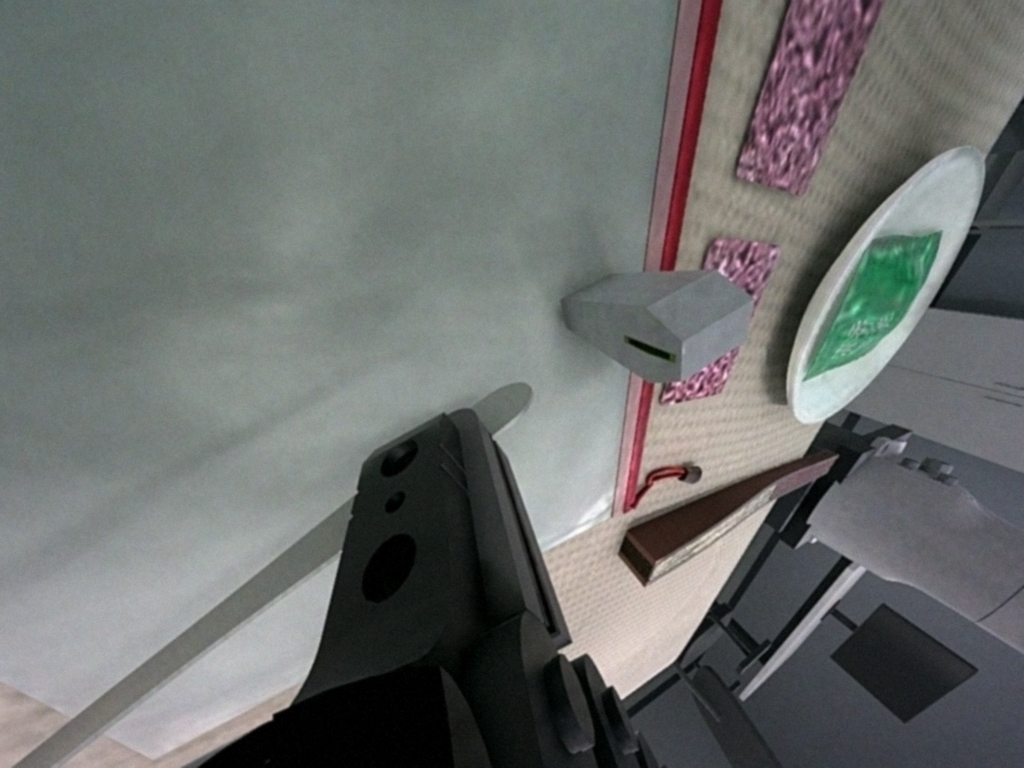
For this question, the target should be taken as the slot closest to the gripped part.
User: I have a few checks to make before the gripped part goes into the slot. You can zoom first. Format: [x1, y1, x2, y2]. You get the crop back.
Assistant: [430, 230, 720, 520]
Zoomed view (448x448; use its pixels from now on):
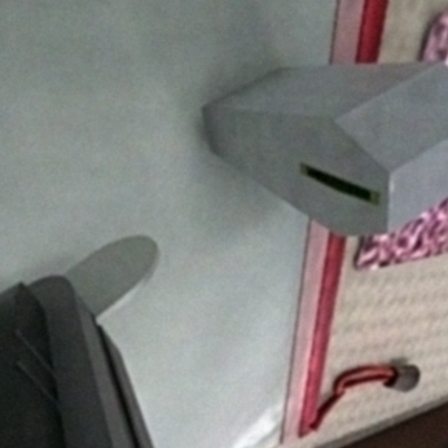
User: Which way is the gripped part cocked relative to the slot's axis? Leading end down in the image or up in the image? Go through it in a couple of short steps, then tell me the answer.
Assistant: Leading end at (154, 242)
10 mm back along its center line: (100, 283)
If it were straight, that would be at (95, 275)
The difference has a component of 9.3 px down in the image
At about 6.92 px/mm, that's 9.3 / 6.92 = 1.3 mm
Its back end leans asin(1.3 / 10) = 7° that way, so its leading end points up in the image
Final answer: Up
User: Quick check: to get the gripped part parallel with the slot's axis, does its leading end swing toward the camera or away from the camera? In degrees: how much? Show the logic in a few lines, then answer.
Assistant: If it were straight, the gripped part would be seen about 75° from end-on
It's seen about 78° from end-on
Its back end leans 78 - 75 = 3° away from the camera, so its leading end points toward the camera
Final answer: Away, 3 degrees
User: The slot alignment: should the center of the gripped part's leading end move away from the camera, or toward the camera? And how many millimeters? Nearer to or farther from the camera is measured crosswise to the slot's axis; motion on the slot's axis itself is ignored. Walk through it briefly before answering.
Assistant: Leading end at (154, 242), slot at (336, 183)
Gap along the axis ≈ 35.1 mm
Pushed straight in, it lands at (333, 141)
Its miss has a component of 20.5 px toward the camera
Scale that way ≈ 3.98 px/mm
Offset = 20.5 / 3.98 = 5.2 mm
Final answer: Away, 5.2 mm
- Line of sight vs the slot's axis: 53 degrees
